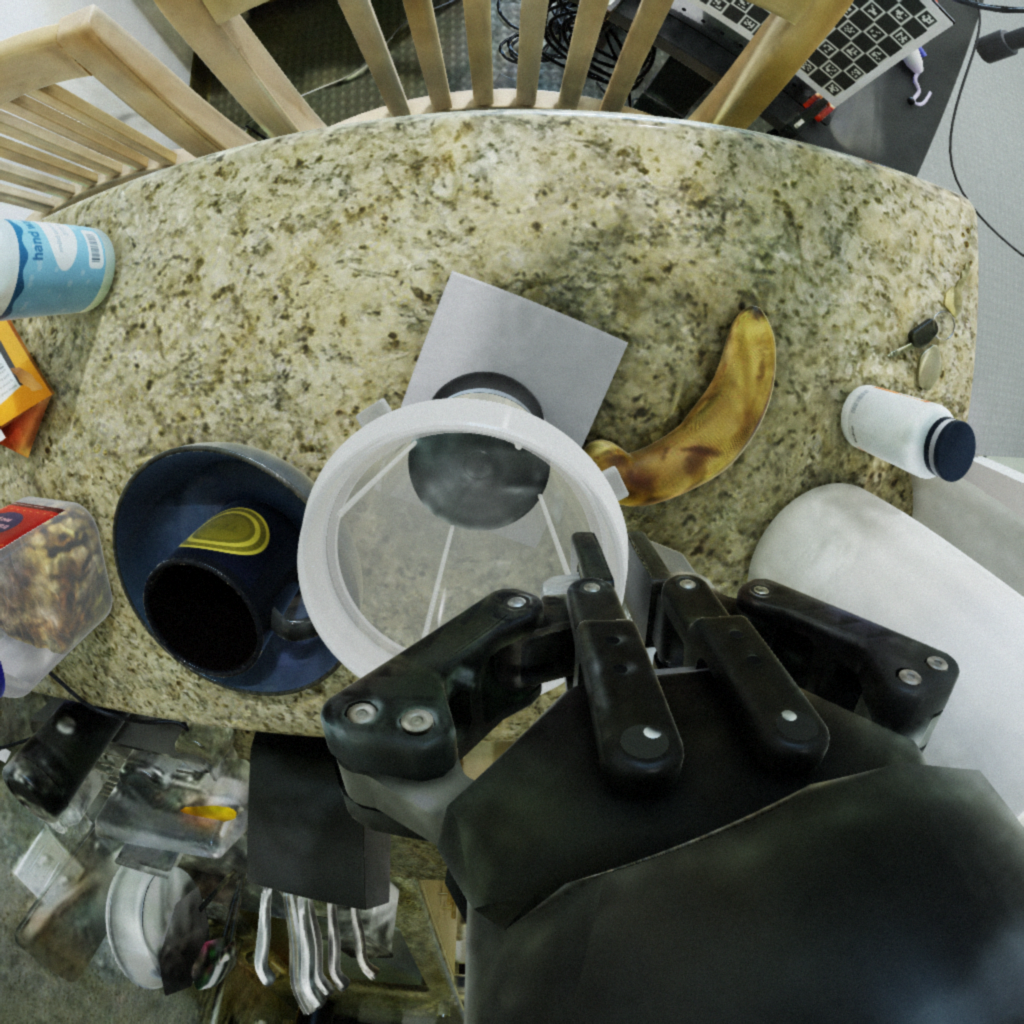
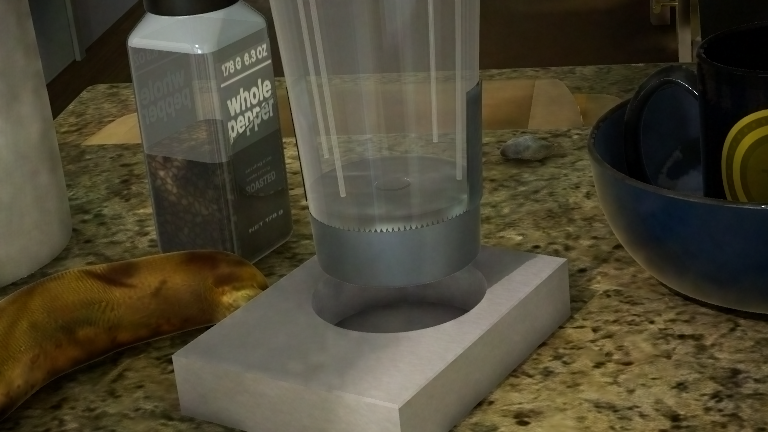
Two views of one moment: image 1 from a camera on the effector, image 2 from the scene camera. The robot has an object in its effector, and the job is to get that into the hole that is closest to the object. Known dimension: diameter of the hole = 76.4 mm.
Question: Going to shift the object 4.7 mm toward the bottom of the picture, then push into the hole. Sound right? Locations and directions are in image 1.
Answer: No. That move goes the wrong way. Move the object 4.7 mm toward the top of the picture. Then slide it straight in.
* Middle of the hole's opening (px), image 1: (483, 435)
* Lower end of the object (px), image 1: (481, 449)
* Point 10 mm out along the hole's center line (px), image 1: (483, 438)
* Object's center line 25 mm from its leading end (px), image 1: (479, 461)
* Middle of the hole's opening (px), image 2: (398, 291)
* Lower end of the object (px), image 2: (399, 254)
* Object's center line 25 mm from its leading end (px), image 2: (394, 200)
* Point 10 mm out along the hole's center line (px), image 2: (396, 271)
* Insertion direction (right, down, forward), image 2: [0.10, 0.92, 0.39]
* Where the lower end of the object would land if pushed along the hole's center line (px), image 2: (402, 287)
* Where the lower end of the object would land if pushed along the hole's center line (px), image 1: (482, 442)
